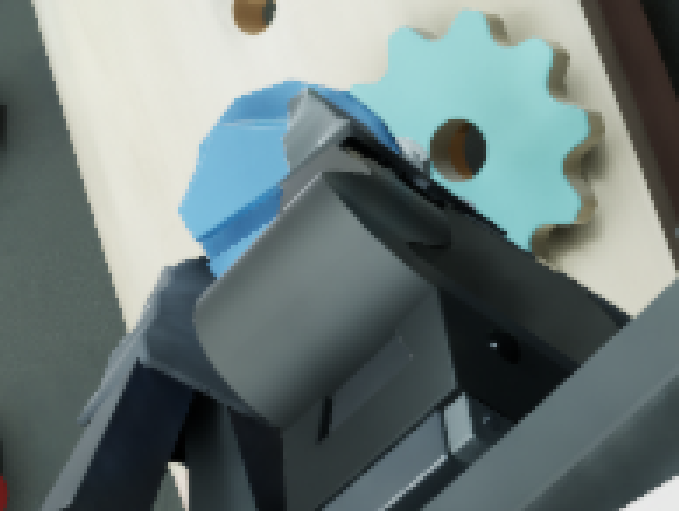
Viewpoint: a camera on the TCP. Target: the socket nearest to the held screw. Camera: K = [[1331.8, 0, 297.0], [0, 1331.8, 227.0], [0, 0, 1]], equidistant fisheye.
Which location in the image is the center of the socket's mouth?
(458, 150)
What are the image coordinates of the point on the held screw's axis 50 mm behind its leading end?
(284, 201)
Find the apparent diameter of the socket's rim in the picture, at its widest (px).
64 px
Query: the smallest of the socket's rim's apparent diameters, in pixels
57 px
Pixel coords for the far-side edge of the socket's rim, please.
(429, 150)
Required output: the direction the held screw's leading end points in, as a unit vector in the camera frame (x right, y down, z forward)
[0.41, -0.14, 0.90]
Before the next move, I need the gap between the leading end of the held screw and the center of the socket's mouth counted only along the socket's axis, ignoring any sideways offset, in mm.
16 mm
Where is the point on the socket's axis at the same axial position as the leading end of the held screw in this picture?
(418, 149)
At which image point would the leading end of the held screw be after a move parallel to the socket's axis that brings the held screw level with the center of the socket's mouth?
(444, 166)
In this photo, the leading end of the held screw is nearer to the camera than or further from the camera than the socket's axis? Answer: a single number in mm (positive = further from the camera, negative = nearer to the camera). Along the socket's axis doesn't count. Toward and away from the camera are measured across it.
3
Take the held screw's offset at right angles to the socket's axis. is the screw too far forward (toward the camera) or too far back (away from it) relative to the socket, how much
too far back, 3 mm
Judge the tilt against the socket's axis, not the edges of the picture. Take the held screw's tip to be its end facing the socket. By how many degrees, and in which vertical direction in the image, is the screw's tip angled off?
5° up
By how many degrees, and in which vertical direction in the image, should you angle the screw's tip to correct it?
5° down
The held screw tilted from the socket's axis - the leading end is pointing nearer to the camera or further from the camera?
Further
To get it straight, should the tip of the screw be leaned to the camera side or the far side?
Lean it 8° to the camera side.
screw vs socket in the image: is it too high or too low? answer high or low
low
